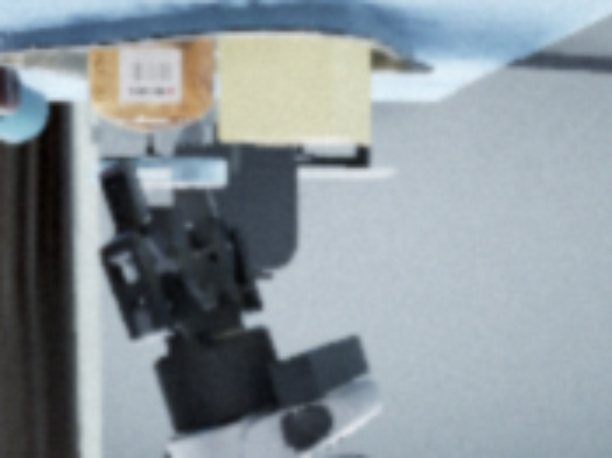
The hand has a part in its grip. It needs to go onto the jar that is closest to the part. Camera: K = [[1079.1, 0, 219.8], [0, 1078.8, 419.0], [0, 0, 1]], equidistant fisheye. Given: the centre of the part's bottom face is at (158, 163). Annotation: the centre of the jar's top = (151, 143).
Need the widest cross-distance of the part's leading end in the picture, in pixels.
135

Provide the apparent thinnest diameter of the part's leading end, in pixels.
7

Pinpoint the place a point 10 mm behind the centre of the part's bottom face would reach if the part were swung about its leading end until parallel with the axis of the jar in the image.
(159, 179)

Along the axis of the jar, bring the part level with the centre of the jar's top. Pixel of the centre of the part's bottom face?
(158, 141)

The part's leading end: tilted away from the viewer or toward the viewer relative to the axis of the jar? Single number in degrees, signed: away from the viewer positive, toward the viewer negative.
1
